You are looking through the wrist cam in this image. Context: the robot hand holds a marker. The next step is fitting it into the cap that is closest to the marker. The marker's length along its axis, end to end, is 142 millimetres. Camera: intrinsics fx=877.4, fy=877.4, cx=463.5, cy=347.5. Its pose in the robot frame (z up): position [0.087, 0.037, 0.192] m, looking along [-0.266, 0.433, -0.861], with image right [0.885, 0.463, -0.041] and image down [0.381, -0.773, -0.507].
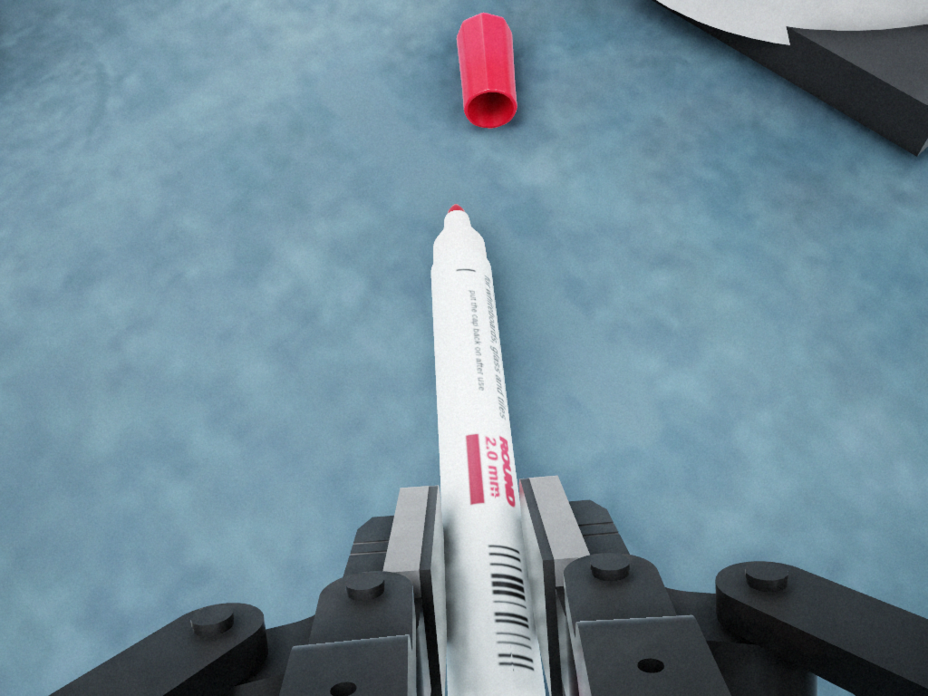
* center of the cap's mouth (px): (490,109)
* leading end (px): (455,206)
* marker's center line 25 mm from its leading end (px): (460,268)
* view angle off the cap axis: 44 degrees
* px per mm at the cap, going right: 3.5
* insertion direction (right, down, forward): [-0.05, -0.86, 0.51]
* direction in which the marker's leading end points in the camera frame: [-0.06, -0.71, 0.70]
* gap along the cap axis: 38.6 mm
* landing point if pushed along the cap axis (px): (449,100)
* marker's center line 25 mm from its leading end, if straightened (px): (459,285)
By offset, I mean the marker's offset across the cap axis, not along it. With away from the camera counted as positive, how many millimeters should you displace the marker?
4.7 mm
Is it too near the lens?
Yes
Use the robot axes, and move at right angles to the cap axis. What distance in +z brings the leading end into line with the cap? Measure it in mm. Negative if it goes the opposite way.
-4.5
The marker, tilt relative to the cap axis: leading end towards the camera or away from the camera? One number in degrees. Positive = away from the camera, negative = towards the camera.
14
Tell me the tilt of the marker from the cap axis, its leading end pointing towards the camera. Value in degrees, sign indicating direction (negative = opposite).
-14
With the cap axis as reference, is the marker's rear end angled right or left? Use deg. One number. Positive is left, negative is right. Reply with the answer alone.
-1
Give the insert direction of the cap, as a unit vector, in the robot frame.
[-0.50, 0.86, 0.00]
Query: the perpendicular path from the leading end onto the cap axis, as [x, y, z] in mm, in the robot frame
[9.9, 5.8, -4.5]
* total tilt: 14 degrees
